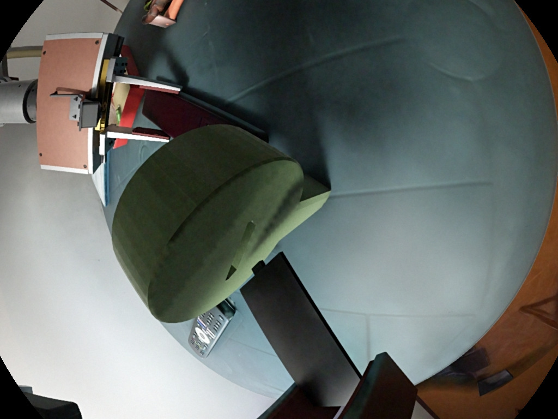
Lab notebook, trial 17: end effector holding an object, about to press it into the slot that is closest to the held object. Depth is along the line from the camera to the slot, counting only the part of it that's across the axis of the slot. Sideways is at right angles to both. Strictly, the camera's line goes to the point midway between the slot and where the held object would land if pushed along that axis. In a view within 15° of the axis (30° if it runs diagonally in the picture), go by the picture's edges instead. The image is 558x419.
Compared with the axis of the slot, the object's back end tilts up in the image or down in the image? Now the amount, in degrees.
Down, 19.4 degrees

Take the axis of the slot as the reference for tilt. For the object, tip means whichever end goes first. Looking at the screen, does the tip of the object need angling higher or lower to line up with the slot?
Lower

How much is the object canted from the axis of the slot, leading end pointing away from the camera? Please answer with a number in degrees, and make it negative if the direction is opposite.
0.3

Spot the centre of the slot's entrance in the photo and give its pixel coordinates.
[240, 252]

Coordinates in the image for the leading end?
[256, 264]

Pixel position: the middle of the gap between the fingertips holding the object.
[354, 385]

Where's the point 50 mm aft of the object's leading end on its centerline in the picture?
[333, 386]

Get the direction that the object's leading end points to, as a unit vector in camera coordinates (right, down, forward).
[-0.50, -0.77, 0.39]

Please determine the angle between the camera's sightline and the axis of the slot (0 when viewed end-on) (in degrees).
70.8 degrees

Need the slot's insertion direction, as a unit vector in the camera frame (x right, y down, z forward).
[-0.76, -0.57, 0.32]

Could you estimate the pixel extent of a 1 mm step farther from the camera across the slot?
0.9

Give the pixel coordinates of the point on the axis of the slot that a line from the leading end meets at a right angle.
[255, 266]

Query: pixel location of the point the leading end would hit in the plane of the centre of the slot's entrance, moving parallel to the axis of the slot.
[241, 251]

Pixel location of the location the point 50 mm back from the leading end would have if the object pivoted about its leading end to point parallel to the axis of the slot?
[371, 353]
